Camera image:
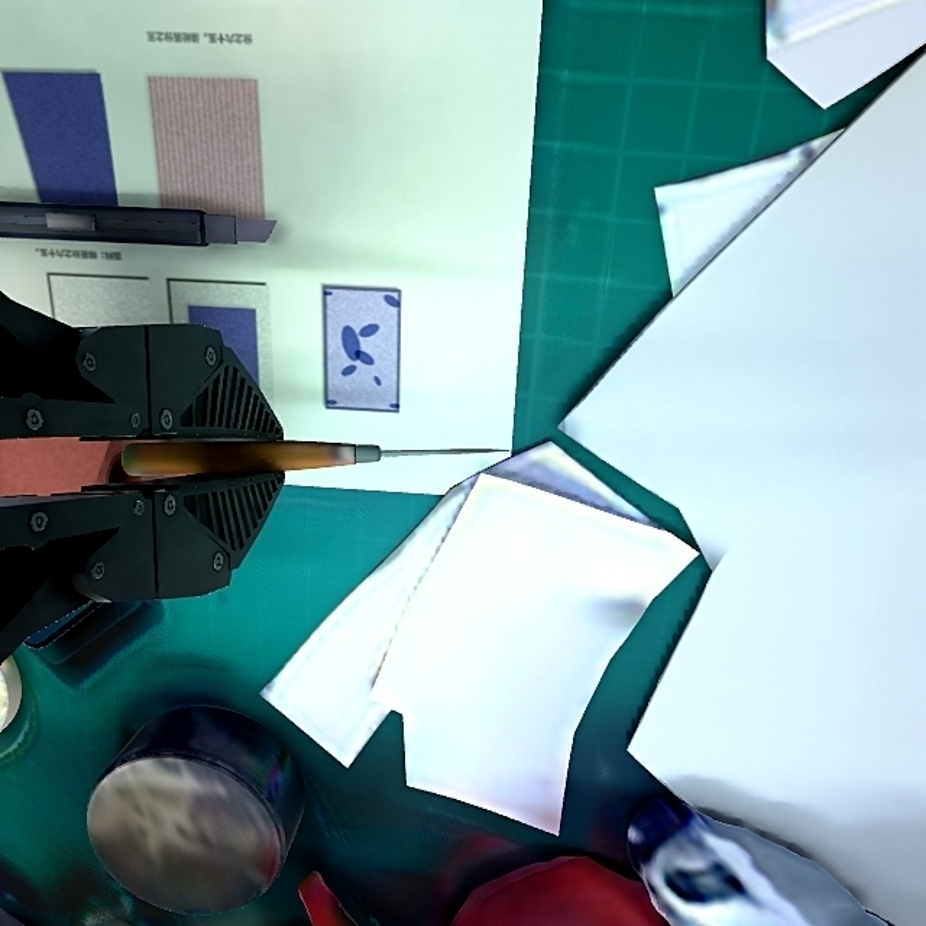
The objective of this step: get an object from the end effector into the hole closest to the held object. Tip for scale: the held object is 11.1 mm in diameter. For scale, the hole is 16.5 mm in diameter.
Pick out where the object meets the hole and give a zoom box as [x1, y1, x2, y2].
[50, 360, 260, 570]
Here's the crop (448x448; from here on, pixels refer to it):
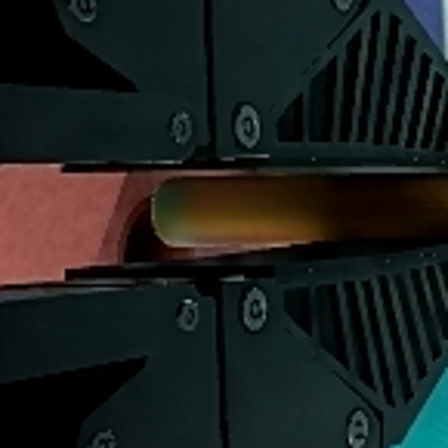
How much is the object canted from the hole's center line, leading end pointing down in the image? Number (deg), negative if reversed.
4.3
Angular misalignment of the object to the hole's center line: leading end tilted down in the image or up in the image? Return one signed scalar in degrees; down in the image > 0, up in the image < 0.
4.3
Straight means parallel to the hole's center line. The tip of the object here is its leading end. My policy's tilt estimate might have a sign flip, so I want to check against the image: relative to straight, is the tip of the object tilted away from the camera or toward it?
The tip is tilted toward the camera.
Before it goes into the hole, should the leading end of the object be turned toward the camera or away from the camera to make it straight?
away
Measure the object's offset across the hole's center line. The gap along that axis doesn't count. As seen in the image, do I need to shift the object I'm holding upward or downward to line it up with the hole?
downward
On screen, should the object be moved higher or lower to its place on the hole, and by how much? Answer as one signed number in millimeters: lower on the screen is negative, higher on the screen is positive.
-7 mm
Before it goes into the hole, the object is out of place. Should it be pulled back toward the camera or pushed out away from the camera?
Pushed out
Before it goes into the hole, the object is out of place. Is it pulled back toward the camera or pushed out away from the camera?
Pulled back
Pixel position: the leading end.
[164, 211]
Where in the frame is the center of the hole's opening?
[157, 255]
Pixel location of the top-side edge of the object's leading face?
[164, 177]
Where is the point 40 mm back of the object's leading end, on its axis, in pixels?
[420, 206]
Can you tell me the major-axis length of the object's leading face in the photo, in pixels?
69 px
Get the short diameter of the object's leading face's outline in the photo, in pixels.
34 px
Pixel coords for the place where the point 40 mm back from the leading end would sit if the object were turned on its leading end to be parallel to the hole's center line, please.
[410, 223]
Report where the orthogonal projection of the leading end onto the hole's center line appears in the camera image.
[175, 256]
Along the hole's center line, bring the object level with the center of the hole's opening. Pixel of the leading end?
[146, 211]
